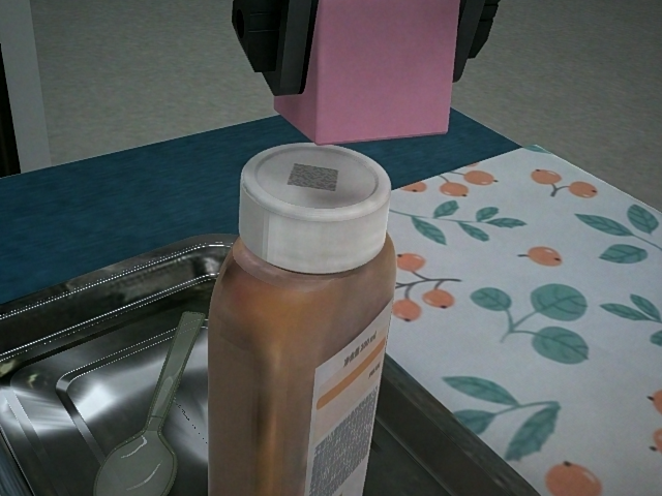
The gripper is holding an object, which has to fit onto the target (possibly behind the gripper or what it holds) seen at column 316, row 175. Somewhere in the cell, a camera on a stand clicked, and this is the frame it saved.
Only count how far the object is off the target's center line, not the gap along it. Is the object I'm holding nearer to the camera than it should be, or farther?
It's nearer than it should be.
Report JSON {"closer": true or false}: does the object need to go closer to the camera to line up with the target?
{"closer": false}
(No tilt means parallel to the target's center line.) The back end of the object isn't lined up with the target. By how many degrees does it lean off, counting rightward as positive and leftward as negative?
-3.5°
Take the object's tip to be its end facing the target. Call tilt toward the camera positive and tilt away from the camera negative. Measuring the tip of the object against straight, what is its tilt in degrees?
+9.4°
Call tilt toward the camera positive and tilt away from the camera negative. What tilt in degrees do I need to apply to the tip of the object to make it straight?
-9.4°
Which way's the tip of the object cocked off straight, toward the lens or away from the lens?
Toward
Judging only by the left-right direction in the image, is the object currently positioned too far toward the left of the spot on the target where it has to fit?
No
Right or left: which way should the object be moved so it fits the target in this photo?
left
